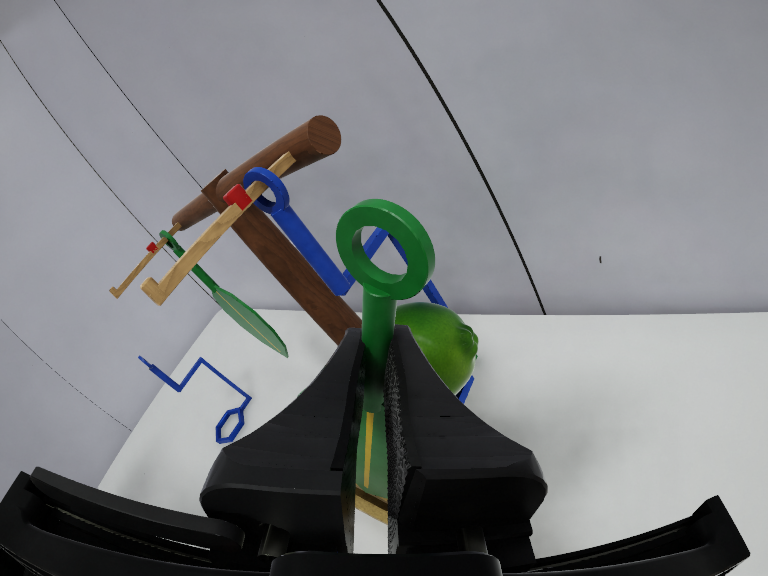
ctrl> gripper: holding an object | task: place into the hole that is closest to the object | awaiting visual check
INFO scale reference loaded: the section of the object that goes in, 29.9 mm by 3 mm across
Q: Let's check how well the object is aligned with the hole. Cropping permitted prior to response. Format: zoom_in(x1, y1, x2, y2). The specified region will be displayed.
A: zoom_in(310, 420, 420, 530)
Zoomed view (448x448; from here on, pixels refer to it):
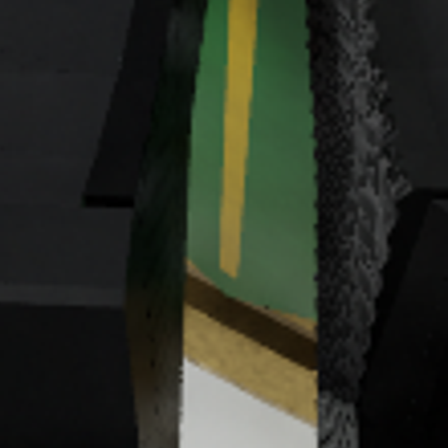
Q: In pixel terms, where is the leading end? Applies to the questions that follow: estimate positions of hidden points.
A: [232, 288]
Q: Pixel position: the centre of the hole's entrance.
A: [230, 308]
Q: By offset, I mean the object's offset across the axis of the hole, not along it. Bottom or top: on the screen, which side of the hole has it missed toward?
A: top
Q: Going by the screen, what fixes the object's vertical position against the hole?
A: Bring it lower
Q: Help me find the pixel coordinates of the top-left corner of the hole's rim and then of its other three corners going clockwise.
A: [148, 242], [332, 342], [314, 373], [130, 273]
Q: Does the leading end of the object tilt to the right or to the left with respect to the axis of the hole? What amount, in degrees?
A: 0.9° left
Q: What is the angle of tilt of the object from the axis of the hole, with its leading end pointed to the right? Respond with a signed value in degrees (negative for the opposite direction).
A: -0.9
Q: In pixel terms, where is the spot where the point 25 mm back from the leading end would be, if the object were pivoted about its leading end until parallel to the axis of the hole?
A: [232, 272]
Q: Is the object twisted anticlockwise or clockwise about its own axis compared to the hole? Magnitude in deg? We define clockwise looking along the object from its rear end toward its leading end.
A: 3.6° clockwise
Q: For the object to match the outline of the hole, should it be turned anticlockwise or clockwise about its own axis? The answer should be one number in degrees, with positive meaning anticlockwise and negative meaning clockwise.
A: 3.6
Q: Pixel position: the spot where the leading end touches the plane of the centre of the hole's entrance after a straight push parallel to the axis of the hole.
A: [232, 293]
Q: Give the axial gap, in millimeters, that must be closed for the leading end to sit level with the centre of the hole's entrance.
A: Hard to tell when looking along the axis: about 0 to 15 mm. A look from the side would settle it.
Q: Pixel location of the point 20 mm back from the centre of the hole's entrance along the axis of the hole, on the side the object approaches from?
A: [230, 298]
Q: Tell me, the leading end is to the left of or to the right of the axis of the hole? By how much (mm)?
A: 0.3 mm right
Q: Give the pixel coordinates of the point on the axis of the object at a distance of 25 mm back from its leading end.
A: [235, 238]
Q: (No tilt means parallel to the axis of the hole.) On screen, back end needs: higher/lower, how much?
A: Lower, 11.6°
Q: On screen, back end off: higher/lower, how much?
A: Higher, 11.6°
